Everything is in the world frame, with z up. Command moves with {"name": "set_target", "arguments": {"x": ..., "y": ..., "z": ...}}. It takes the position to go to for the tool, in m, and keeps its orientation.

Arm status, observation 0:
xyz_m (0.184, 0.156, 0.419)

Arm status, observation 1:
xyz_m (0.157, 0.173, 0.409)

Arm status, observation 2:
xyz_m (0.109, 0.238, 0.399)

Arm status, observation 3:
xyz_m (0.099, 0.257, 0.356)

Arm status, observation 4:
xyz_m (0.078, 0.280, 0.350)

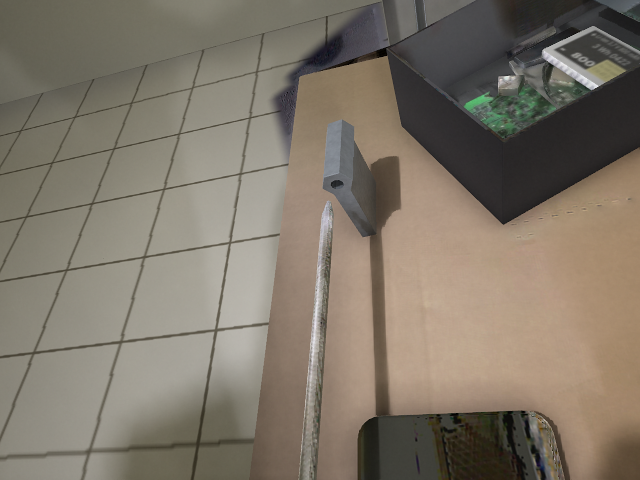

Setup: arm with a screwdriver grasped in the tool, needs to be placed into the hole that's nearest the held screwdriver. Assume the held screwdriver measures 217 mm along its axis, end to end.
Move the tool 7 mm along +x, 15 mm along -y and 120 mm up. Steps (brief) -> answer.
Now at (0.078, 0.280, 0.350)
Move by (0.007, -0.015, 0.120)
x: 0.078 + 0.007 = 0.085
y: 0.280 - 0.015 = 0.265
z: 0.350 + 0.120 = 0.470
So: {"name": "set_target", "arguments": {"x": 0.085, "y": 0.265, "z": 0.470}}
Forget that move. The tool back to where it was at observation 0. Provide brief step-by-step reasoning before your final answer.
Now at (0.078, 0.280, 0.350)
Move by (0.106, -0.124, 0.069)
x: 0.078 + 0.106 = 0.184
y: 0.280 - 0.124 = 0.156
z: 0.350 + 0.069 = 0.419
So: {"name": "set_target", "arguments": {"x": 0.184, "y": 0.156, "z": 0.419}}
